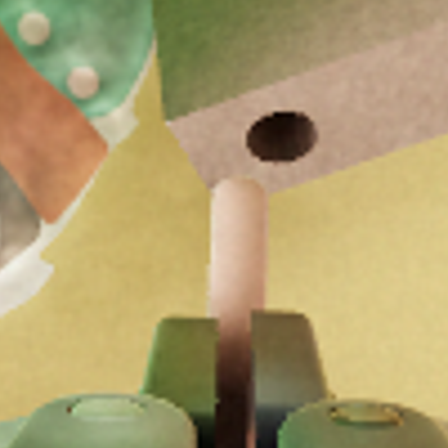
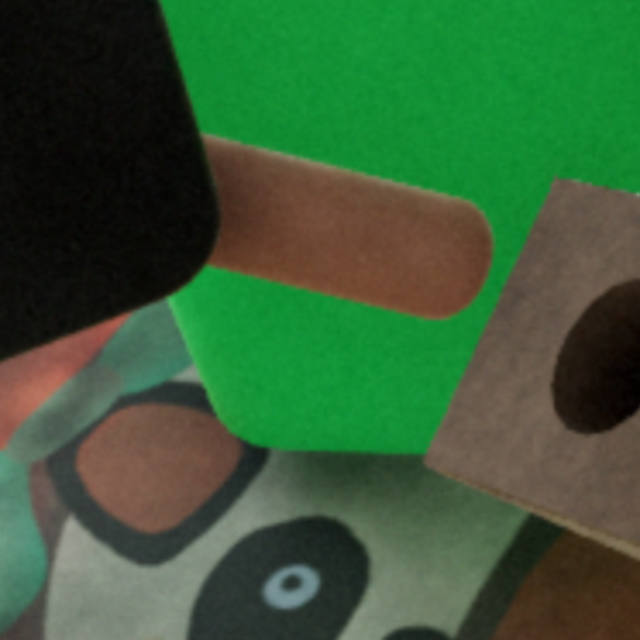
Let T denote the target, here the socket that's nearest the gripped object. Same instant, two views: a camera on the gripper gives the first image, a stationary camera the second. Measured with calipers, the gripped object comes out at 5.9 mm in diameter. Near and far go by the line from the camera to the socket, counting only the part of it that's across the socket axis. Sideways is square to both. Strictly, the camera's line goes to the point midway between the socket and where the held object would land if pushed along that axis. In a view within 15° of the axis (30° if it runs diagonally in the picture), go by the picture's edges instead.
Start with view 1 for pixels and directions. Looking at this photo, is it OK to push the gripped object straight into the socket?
No. Tilt the gripped object's back end 9 degrees to the right and 12 degrees toward the viewer, pivoting on its leading end. Shift the gripped object 5.1 mm to the right. Then push it straight in.

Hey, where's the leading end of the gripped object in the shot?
x=241, y=183

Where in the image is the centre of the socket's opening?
x=282, y=137

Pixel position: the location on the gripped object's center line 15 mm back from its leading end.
x=237, y=311

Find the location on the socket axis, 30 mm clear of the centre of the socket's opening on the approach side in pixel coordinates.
x=321, y=360

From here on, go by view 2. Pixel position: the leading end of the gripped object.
x=477, y=267

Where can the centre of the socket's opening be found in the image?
x=613, y=356

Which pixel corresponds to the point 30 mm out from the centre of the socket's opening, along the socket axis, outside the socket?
x=123, y=126

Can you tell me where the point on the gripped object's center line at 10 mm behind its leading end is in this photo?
x=290, y=221

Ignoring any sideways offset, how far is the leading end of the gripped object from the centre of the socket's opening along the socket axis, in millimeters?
6.0 mm

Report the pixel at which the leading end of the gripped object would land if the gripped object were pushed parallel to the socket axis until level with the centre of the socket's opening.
x=566, y=309

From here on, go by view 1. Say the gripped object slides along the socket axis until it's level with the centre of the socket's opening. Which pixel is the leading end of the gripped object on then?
x=235, y=143

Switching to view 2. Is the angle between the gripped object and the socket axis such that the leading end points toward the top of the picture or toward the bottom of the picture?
Up

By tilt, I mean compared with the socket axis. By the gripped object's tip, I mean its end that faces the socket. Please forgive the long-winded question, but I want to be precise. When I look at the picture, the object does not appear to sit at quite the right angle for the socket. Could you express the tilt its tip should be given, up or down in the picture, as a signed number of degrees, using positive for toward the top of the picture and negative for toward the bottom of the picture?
-10°
